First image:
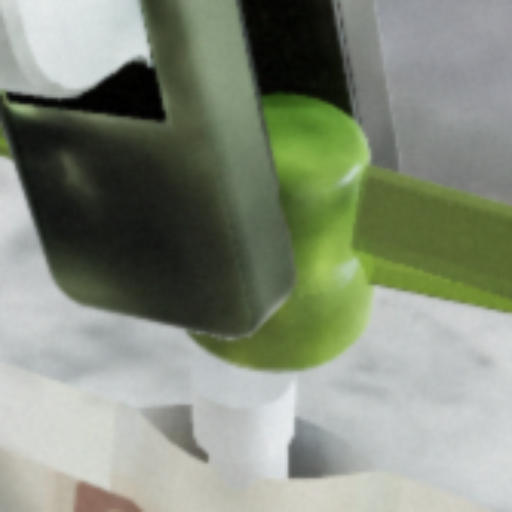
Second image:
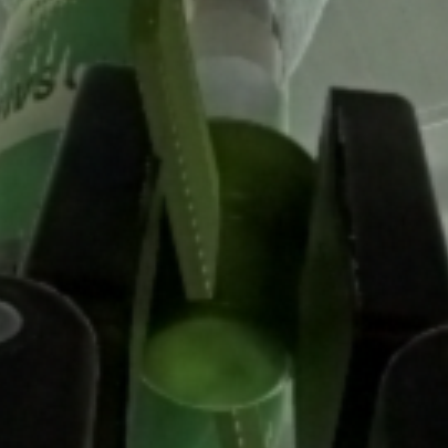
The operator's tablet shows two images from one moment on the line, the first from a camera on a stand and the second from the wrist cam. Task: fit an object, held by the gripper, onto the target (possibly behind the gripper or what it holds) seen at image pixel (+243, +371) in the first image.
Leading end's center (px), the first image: (268, 315)
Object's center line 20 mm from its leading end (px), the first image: (289, 141)
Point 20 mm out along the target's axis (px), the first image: (242, 202)
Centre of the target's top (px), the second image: (224, 101)
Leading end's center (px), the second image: (224, 178)
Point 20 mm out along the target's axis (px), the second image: (215, 250)
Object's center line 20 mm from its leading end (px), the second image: (211, 360)
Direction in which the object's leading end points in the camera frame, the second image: [0.07, -0.71, 0.70]
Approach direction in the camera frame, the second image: [0.06, -0.65, 0.76]
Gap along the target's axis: 8 mm
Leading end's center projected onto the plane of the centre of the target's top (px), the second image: (227, 123)
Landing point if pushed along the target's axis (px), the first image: (268, 378)
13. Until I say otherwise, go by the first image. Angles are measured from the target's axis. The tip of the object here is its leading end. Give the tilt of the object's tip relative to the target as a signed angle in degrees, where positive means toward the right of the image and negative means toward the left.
-4.5°
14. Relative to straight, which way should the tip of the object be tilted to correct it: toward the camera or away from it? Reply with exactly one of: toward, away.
toward
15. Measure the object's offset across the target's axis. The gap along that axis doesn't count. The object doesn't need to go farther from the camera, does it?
Yes, it does.
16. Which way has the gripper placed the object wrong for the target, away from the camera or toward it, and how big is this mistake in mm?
Toward the camera, 1 mm.
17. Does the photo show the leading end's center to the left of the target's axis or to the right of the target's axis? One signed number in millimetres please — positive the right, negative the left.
2
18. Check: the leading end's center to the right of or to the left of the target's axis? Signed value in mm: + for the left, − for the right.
-2
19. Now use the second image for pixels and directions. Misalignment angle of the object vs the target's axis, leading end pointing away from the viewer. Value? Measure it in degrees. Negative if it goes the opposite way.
-5.4
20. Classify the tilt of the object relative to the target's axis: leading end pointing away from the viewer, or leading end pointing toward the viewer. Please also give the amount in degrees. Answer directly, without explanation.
Toward, 5.4°
